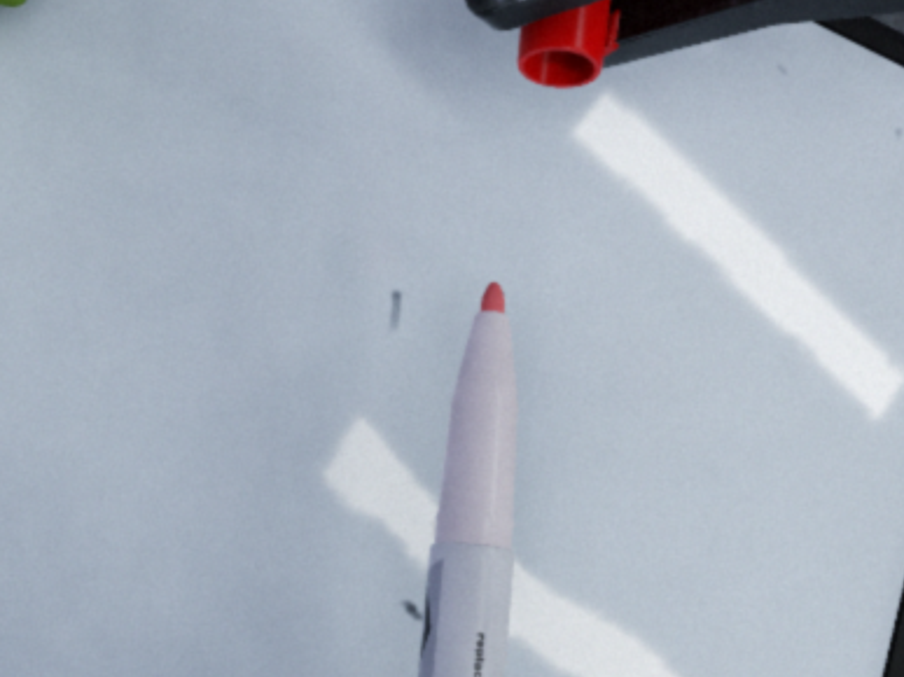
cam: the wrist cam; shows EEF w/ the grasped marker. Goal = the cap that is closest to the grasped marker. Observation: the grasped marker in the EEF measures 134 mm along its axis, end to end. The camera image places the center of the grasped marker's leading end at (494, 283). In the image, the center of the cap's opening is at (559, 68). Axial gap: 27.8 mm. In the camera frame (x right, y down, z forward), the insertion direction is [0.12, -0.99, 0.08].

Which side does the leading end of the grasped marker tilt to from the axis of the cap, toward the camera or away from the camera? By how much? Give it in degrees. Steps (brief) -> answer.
If it were straight, the grasped marker would be seen about 73° from end-on
It's seen about 70° from end-on
Its rear end leans 73 - 70 = 3° toward the camera, so its leading end points away from the camera
So: away, 3 degrees
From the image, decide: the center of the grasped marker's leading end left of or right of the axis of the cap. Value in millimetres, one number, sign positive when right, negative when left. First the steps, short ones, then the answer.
Leading end at (494, 283), cap at (559, 68)
Gap along the axis ≈ 27.8 mm
Pushed straight in, it lands at (519, 65)
Its miss has a component of 40.0 px left
Scale that way ≈ 8.09 px/mm
Offset = 40.0 / 8.09 = 4.9 mm
So: -4.9
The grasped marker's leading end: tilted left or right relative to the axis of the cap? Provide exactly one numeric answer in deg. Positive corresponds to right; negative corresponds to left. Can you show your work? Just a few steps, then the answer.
Leading end at (494, 283)
30 mm back along its center line: (474, 525)
If it were straight, that would be at (467, 526)
The difference has a component of 7.0 px right
At about 8.39 px/mm, that's 7.0 / 8.39 = 0.8 mm
Its rear end leans asin(0.8 / 30) = 2° that way, so its leading end points left
So: -2
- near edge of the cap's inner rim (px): (561, 50)
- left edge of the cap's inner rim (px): (523, 65)
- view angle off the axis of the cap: 63 degrees
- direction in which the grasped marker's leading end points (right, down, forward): [0.09, -0.99, 0.13]
